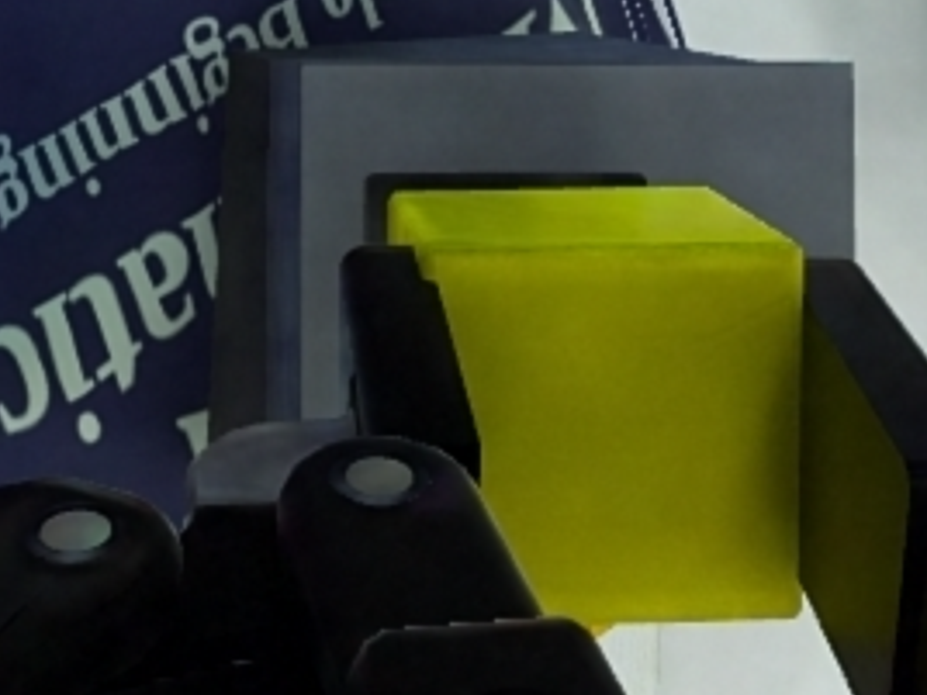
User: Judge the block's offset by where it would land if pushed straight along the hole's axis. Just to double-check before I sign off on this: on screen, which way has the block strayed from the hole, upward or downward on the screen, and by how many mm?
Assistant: Upward, 1.0 mm
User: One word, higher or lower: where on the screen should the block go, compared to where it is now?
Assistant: lower
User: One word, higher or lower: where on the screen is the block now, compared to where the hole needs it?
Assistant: higher
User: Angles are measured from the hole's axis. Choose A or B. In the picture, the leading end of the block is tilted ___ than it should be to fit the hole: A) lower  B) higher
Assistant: B
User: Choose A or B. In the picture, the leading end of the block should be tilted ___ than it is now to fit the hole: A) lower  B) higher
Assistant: A
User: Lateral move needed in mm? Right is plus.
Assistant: 3.0 mm
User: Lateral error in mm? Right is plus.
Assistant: -3.0 mm
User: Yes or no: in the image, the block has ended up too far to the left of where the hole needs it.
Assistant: Yes
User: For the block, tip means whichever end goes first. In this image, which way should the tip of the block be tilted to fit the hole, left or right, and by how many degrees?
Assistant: Left, 3.6 degrees
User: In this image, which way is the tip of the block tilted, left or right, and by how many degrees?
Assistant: Right, 3.6 degrees
